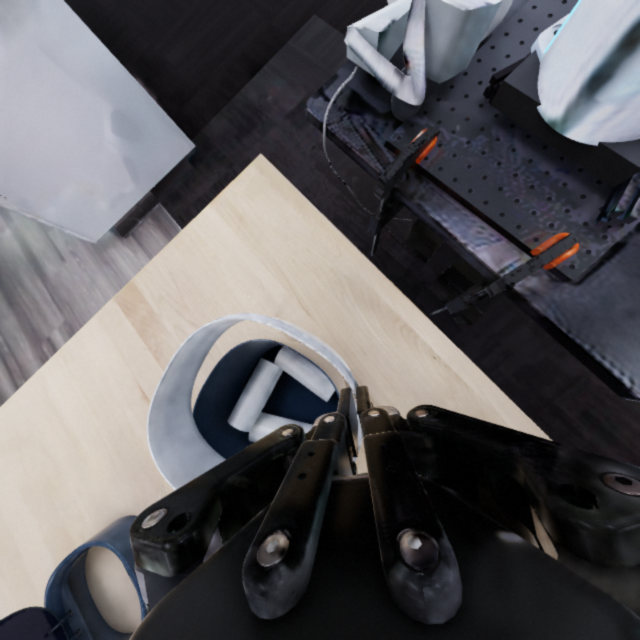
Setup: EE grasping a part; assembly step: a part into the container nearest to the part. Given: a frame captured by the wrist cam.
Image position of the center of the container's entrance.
[264, 418]

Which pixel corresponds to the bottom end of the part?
[270, 401]

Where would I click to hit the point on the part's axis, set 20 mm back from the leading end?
[261, 413]

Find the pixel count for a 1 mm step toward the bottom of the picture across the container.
1.2

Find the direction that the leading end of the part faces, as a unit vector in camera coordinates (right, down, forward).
[0.11, -0.06, 0.99]

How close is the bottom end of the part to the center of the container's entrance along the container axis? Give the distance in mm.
24.4 mm

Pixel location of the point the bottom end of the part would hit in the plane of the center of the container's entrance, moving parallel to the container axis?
[280, 395]

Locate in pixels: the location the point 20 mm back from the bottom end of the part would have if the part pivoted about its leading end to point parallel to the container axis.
[259, 408]

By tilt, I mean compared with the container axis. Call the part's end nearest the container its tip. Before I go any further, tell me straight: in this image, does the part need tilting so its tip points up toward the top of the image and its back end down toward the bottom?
No

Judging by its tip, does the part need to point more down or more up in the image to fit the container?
down

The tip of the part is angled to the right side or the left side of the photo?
It is angled to the left side.

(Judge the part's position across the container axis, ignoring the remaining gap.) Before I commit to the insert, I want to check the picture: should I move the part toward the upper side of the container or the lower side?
Move it toward the lower side in the picture.

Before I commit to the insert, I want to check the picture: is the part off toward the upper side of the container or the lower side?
It's off toward the upper side in the picture.

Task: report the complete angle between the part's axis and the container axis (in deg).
10 deg
